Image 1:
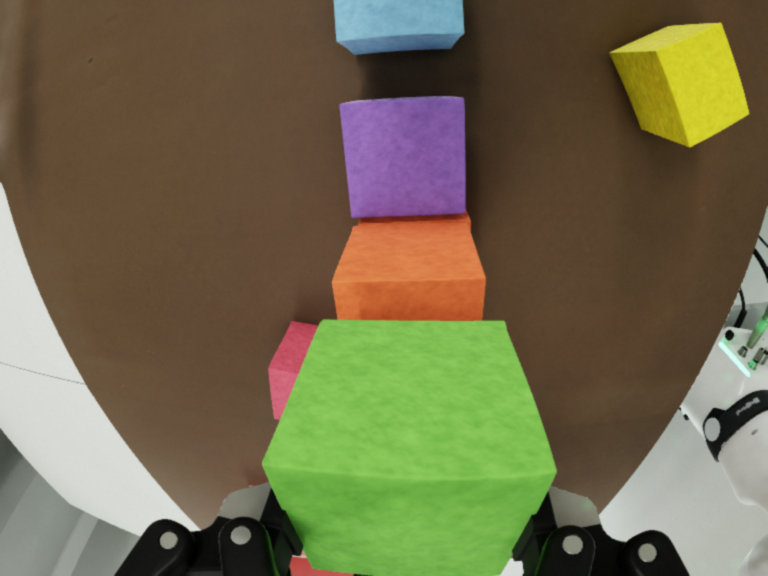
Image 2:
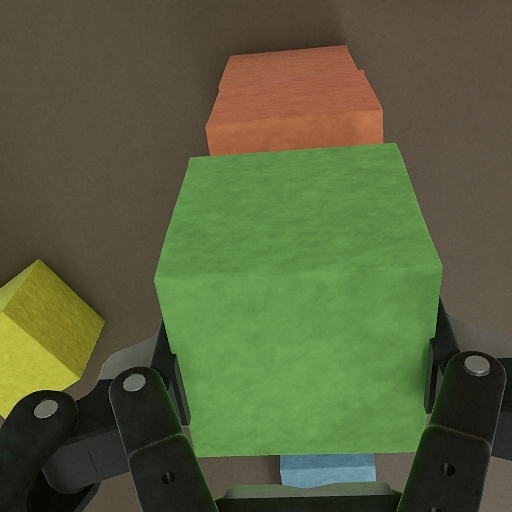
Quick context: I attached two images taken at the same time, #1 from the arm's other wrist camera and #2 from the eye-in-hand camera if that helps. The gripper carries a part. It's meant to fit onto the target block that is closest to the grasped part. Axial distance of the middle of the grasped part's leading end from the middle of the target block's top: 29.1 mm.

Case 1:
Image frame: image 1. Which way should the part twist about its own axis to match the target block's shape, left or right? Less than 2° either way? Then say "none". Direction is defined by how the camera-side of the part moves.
none

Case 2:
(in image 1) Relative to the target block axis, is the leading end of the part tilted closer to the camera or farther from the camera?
farther

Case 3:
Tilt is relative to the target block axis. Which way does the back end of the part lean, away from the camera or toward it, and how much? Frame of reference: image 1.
Toward the camera, 5 degrees.

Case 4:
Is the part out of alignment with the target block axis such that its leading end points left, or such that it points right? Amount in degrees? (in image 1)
right, 1°

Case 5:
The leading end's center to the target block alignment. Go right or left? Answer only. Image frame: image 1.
left

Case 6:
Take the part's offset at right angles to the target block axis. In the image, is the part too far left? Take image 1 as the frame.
No
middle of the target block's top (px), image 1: [410, 342]
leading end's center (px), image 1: [412, 390]
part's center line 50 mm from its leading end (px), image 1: [408, 505]
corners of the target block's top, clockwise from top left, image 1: [330, 281], [487, 277], [475, 389], [348, 391]
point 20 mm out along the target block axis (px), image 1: [410, 373]
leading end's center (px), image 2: [296, 235]
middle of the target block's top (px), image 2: [299, 198]
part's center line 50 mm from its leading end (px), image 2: [301, 342]
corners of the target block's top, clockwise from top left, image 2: [203, 124], [384, 107], [384, 264], [227, 275]
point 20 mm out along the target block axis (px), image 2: [299, 223]
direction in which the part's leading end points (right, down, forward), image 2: [0.03, -0.58, 0.82]
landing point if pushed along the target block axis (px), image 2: [296, 198]
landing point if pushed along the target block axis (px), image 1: [413, 342]
